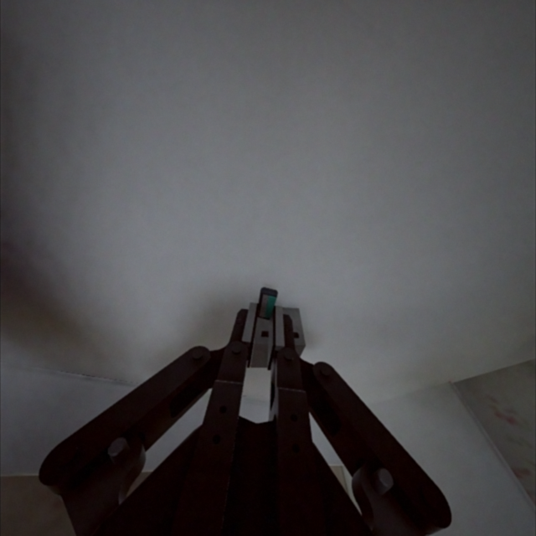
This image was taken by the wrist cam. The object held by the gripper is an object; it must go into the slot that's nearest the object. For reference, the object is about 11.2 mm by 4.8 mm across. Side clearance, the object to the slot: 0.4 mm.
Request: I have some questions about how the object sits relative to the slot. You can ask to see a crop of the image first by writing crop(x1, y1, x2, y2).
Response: crop(220, 260, 320, 360)
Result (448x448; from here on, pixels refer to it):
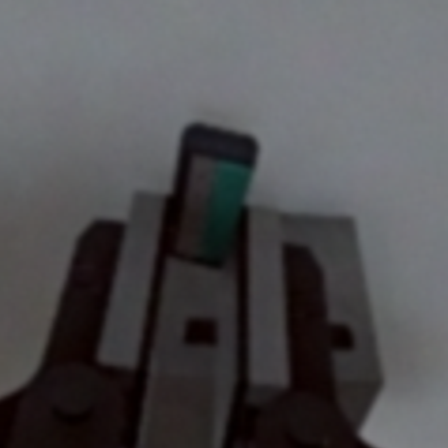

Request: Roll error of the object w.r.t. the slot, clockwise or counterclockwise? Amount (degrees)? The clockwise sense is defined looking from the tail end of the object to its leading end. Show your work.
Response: Across its leading end, its midline runs from [164, 243] to [226, 259]
Matched to the slot, that would run from [163, 250] to [227, 252]
So it's rolled about 13° clockwise
So: Clockwise, 13°

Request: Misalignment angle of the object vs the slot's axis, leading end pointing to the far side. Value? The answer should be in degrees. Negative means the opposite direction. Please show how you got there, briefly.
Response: Leading end at [195, 251]
30 mm back along its center line: [214, 169]
If it were straight, that would be at [216, 137]
The difference has a component of 28.6 px to the near side
At about 5.02 px/mm, that's 28.6 / 5.02 = 5.7 mm
Its tail end leans asin(5.7 / 30) = 11° that way, so its leading end points to the far side
So: 11
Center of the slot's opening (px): [212, 332]
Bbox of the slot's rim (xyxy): [180, 318, 243, 346]
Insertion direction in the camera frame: [-0.12, 0.74, 0.66]
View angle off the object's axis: 24°
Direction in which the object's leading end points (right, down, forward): [-0.11, 0.60, 0.79]
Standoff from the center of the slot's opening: 25.7 mm
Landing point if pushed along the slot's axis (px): [180, 327]
